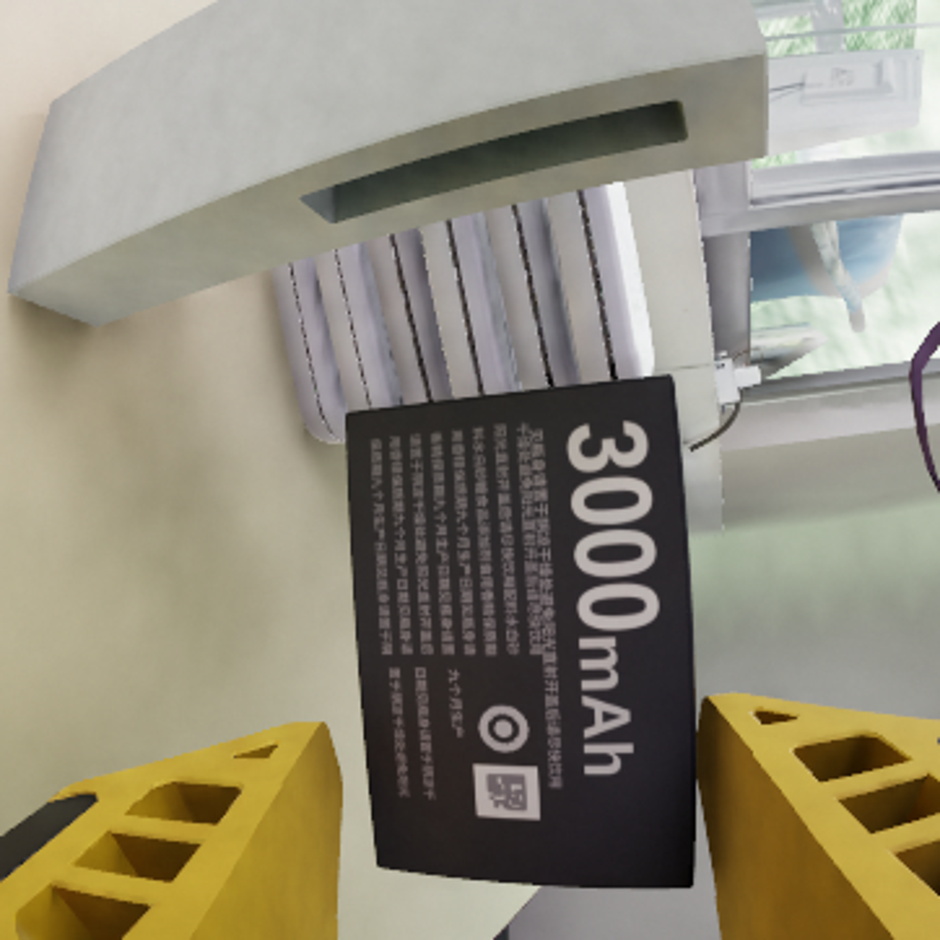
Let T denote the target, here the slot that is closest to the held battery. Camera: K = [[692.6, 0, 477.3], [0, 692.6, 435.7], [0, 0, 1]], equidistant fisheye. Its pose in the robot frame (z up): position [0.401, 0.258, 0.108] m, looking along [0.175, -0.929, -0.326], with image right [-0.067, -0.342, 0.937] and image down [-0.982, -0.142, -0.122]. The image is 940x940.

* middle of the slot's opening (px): (485, 162)
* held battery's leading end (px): (503, 395)
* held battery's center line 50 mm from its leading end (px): (524, 748)
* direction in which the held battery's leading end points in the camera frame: [-0.06, -0.99, 0.14]
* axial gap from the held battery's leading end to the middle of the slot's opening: 25 mm
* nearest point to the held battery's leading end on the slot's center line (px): (499, 347)
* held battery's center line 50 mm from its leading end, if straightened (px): (526, 755)
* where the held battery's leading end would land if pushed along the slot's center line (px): (492, 239)
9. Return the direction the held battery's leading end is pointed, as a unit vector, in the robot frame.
[1.00, 0.03, 0.02]
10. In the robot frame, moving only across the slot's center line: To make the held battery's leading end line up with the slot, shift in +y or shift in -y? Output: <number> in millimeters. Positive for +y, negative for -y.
20
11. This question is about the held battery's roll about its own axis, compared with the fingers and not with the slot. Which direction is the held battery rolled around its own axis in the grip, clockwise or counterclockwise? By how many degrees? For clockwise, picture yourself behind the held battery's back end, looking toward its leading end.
counterclockwise, 15.7°
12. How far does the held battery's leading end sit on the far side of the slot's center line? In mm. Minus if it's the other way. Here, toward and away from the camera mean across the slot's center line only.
21
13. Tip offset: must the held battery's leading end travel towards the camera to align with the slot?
yes
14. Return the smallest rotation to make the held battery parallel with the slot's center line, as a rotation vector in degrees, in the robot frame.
[0, 1, -4]
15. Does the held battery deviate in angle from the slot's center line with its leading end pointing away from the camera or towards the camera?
towards
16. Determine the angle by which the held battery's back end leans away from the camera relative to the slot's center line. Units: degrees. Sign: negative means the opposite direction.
3.8
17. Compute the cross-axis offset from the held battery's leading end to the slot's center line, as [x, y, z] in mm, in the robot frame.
[0.6, 20.0, 6.0]
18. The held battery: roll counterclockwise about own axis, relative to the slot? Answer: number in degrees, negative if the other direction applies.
-2.6
